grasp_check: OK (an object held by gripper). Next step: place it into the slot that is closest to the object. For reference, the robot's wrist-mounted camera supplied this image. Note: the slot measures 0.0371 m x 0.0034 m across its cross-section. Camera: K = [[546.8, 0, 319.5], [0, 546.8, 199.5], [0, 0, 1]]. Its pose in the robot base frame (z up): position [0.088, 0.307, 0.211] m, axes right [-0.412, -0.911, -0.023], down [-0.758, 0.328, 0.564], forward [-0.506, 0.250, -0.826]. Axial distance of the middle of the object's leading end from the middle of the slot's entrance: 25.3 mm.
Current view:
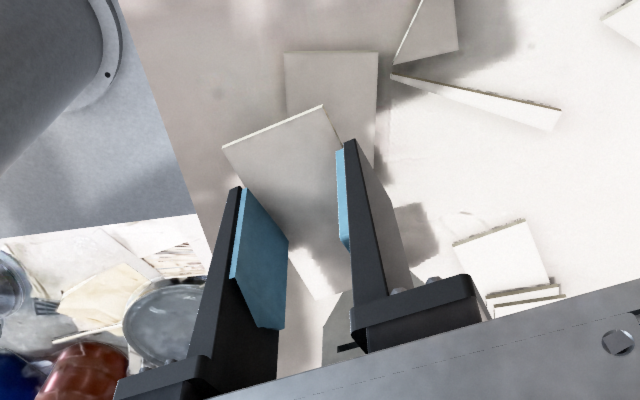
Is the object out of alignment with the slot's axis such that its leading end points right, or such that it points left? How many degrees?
0°
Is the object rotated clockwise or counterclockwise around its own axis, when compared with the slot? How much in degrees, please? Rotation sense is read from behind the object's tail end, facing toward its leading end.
0°
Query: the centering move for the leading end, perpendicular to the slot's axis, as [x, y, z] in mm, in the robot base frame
[0.0, 1.2, 4.9]
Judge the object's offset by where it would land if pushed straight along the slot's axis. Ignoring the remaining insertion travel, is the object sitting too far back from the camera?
Yes.
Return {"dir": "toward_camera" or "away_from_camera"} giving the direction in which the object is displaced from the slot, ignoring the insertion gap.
{"dir": "away_from_camera"}
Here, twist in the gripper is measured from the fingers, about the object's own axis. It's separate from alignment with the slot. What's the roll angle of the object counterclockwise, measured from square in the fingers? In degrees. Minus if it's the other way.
2
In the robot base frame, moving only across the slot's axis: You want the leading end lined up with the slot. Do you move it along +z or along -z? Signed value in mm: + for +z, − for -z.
5
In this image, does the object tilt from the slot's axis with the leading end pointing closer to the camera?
Yes
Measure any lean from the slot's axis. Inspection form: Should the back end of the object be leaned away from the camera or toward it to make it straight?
The back end should be leaned 2° toward the camera.
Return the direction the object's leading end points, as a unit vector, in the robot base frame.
[-1.00, -0.01, 0.03]
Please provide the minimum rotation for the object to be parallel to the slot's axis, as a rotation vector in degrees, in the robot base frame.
[0, -2, -1]
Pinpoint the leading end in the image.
(358,285)
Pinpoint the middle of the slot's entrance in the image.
(380,337)
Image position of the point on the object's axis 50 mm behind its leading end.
(301,181)
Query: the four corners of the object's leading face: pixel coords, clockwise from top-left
(315,296), (403,268), (403,272), (315,300)
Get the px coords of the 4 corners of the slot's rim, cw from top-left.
(337,346), (424,322), (425,329), (337,352)
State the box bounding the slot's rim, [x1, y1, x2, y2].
[337, 322, 425, 352]
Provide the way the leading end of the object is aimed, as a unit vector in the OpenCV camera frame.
[0.42, 0.77, 0.48]
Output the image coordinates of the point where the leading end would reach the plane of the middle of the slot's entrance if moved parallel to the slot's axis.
(382,327)
